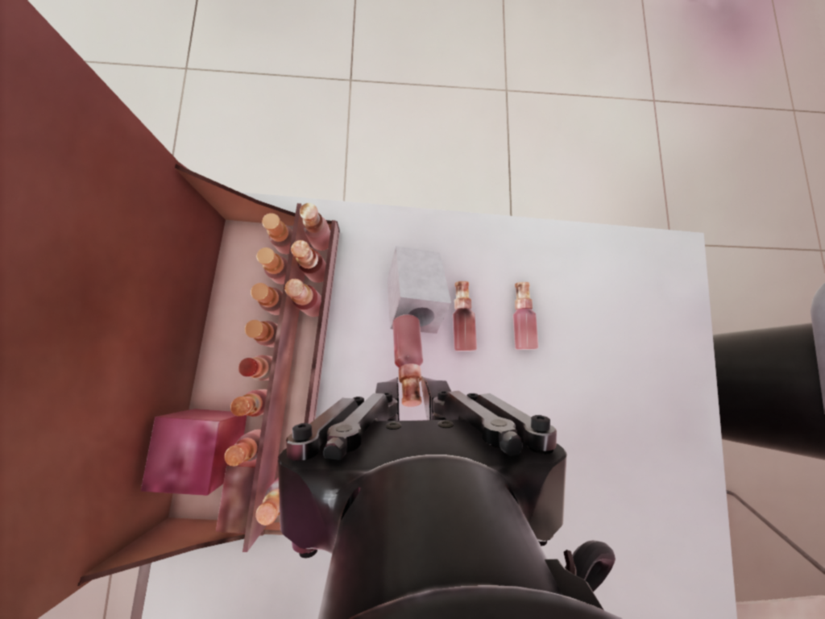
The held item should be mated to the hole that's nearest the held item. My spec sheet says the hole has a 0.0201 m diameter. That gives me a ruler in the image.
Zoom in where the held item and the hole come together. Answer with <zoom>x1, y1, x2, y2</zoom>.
<zoom>320, 280, 490, 450</zoom>
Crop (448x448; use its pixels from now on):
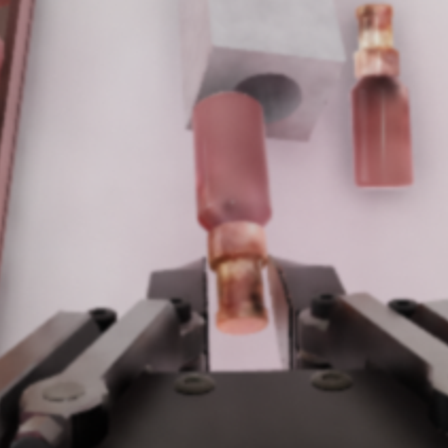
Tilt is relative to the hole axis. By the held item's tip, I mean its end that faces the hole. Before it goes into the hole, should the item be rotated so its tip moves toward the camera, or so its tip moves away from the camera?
It should be rotated so its tip moves away from the camera.
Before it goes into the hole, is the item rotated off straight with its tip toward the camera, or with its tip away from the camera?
It's rotated with its tip toward the camera.
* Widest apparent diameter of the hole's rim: 73 px
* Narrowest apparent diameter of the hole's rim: 50 px
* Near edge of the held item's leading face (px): [224, 89]
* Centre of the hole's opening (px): [265, 99]
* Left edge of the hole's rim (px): [228, 103]
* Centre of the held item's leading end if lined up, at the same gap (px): [267, 110]
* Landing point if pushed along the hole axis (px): [226, 96]
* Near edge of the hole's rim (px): [263, 73]
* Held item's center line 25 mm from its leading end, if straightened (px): [234, 183]
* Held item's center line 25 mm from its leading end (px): [233, 192]
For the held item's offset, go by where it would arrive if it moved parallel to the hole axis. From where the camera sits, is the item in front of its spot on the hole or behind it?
in front
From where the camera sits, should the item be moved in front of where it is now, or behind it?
behind
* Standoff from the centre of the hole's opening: 4.3 mm
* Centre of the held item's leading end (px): [227, 108]
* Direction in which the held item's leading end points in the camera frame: [-0.07, -0.84, 0.54]
